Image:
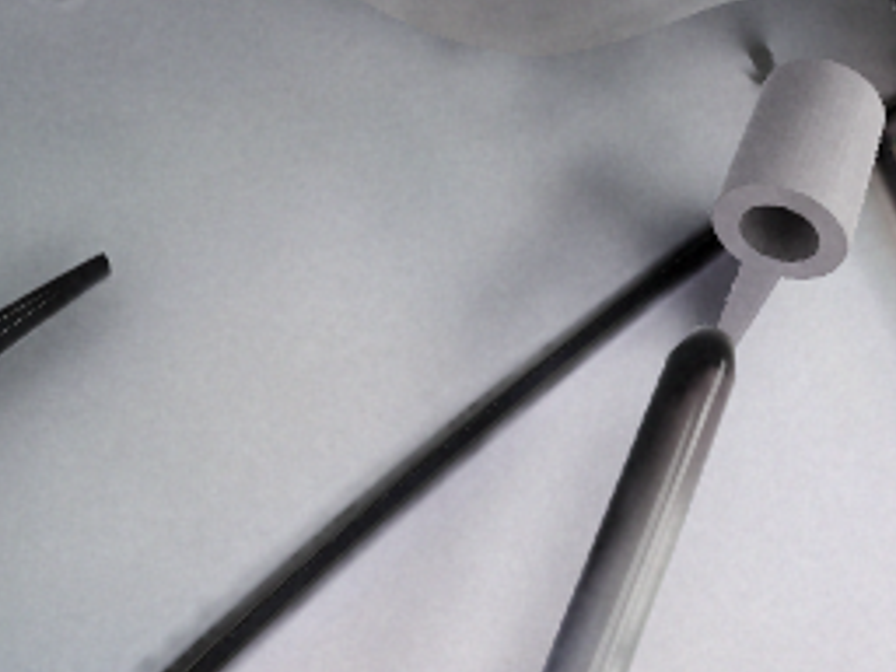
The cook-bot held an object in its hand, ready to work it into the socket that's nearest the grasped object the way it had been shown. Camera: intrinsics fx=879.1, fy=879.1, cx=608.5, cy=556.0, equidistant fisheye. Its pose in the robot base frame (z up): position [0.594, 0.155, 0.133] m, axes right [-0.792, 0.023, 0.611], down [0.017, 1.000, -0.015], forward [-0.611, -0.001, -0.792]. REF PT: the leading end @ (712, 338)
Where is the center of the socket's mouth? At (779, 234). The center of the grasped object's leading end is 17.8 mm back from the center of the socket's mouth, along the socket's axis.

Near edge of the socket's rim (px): (789, 208)
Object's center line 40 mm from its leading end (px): (606, 618)
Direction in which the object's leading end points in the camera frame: [0.35, -0.90, 0.26]
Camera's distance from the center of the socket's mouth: 12.5 cm
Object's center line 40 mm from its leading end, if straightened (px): (608, 617)

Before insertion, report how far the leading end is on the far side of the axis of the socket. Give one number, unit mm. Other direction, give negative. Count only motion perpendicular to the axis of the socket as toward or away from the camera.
4

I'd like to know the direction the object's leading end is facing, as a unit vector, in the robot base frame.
[-0.45, -0.89, 0.02]

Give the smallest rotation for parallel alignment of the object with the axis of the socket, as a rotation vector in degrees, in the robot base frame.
[1, 0, 0]

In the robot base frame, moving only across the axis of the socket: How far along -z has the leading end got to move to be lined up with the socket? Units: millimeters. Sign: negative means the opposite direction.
-5

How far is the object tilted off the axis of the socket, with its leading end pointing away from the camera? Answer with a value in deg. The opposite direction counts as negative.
-1.2

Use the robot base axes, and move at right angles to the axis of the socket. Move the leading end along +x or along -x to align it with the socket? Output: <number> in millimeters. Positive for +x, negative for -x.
-1

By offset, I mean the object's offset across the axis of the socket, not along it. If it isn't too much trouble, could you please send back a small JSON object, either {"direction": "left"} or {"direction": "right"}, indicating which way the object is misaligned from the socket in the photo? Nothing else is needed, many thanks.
{"direction": "left"}
